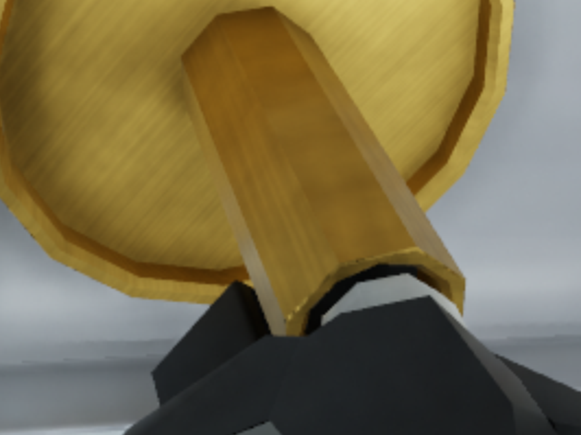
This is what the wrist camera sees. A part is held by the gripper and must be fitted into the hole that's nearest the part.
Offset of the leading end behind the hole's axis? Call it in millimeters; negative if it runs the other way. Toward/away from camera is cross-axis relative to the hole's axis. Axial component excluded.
-4
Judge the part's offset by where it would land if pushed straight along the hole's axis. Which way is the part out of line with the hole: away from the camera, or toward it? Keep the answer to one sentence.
It is out of line toward the camera.
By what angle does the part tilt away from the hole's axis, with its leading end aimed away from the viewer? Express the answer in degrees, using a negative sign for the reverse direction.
-2
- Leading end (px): (380, 321)
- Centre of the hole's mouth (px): (377, 329)
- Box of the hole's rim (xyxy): [302, 267, 450, 385]
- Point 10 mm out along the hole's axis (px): (406, 384)
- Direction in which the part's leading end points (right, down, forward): [-0.33, -0.71, 0.62]
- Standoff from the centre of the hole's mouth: 3 mm
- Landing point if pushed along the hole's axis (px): (372, 303)
